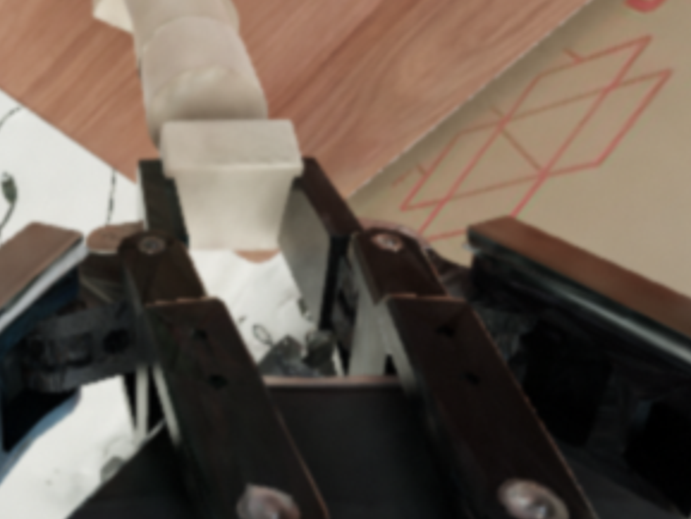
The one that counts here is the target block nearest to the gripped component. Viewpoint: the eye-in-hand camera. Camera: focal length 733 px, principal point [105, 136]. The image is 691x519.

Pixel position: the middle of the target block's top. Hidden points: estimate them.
[207, 121]
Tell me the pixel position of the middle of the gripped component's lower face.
[219, 163]
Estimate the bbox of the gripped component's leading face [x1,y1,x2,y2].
[155, 117, 291, 204]
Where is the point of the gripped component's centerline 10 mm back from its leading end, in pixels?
[224, 195]
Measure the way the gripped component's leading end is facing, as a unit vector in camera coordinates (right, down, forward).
[-0.01, -0.71, 0.70]
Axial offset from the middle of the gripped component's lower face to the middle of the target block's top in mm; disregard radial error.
5 mm
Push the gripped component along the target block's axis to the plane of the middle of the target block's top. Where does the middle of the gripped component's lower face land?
[216, 153]
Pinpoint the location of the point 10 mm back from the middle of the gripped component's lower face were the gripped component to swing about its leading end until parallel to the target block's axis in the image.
[225, 187]
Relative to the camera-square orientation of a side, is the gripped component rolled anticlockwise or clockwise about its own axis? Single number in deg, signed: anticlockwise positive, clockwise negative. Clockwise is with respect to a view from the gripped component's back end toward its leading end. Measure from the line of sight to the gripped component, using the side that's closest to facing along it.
-12
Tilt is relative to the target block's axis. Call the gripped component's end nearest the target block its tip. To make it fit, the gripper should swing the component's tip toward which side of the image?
Left
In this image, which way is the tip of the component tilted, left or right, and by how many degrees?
Right, 5 degrees
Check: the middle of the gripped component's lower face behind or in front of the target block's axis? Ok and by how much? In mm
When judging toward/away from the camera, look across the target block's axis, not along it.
9 mm behind
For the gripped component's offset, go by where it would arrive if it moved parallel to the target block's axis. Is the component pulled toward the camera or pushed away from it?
pushed
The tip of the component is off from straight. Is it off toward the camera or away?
toward
